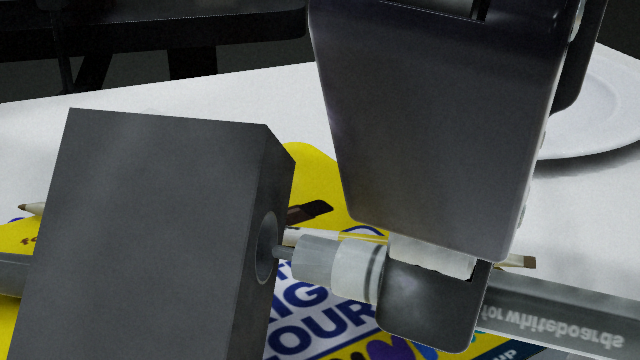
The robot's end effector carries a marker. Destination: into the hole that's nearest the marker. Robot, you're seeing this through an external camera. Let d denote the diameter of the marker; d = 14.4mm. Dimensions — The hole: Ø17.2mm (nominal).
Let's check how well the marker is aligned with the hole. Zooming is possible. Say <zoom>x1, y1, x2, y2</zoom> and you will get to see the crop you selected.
<zoom>220, 180, 400, 360</zoom>
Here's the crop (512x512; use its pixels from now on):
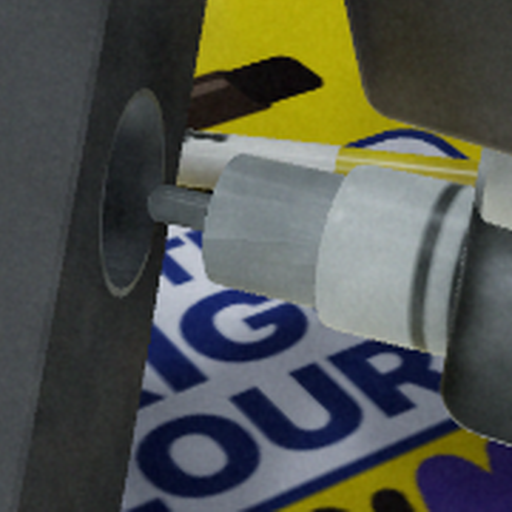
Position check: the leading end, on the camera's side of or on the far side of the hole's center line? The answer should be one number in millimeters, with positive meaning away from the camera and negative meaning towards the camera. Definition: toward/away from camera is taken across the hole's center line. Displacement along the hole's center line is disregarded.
0
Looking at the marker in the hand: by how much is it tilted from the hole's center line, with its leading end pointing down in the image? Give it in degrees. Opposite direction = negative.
-5
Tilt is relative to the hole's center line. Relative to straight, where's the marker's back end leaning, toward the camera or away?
It's leaning toward the camera.
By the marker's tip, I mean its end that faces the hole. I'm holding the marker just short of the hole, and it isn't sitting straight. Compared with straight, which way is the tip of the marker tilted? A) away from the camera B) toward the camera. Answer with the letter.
A
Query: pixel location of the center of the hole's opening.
(133, 192)
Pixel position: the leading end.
(148, 200)
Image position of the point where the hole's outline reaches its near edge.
(105, 188)
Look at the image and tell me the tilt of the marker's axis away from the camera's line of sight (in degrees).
68 deg
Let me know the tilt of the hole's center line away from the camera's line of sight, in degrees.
73 deg
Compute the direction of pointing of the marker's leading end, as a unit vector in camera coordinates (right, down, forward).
[-0.93, -0.18, 0.34]
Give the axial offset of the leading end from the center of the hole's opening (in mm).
1 mm
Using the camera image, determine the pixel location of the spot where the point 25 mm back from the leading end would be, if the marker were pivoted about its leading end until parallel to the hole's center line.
(426, 235)
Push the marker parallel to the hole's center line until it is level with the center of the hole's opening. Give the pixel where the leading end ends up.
(134, 198)
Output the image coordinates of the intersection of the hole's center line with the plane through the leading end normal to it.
(148, 194)
